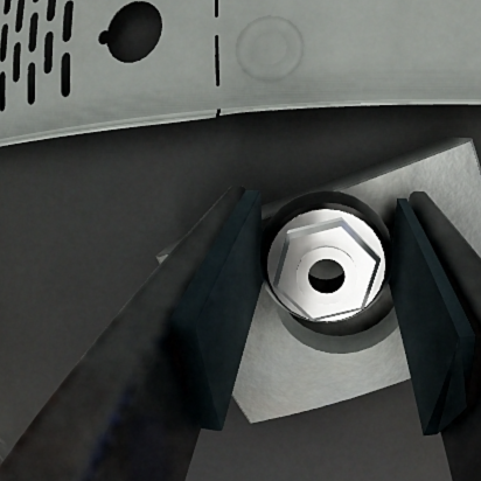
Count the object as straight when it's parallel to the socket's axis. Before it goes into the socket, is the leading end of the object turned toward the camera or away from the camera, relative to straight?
away
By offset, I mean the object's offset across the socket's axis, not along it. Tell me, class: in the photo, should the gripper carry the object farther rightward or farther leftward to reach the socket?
It should carry it farther rightward.
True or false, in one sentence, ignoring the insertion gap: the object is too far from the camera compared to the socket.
False, it is not too far from the camera.
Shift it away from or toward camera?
Away
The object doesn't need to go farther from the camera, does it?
Yes, it does.
